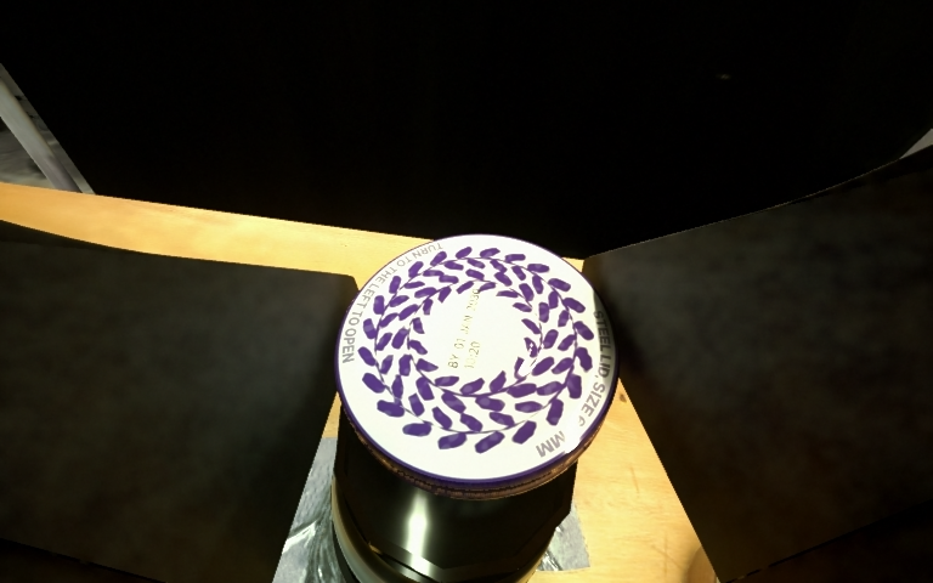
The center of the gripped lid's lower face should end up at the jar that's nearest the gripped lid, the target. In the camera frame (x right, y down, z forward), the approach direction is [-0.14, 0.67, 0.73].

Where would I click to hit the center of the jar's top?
[461, 425]
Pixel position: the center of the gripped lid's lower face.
[475, 347]
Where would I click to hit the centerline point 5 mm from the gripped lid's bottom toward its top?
[474, 337]
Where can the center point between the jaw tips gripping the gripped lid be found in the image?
[464, 281]
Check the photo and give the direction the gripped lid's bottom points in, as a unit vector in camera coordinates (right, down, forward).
[0.06, 0.61, 0.79]
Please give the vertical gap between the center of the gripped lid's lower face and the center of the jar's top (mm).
12.4
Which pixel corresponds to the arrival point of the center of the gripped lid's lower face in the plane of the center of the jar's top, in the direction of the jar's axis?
[468, 372]
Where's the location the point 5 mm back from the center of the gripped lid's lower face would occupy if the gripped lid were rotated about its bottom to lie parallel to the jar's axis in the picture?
[478, 336]
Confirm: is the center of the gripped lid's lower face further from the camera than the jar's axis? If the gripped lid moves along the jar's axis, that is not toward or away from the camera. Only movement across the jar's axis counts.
yes
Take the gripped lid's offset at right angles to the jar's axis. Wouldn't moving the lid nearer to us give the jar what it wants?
Yes
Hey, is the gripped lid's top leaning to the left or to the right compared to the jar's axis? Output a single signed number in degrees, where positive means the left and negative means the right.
9
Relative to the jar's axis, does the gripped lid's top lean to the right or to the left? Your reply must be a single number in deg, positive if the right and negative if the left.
-9
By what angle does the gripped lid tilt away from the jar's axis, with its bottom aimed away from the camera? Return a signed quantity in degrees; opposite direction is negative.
8
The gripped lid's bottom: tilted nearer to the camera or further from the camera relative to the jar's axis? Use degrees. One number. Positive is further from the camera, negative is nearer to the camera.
8
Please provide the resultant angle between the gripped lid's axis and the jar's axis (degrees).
12
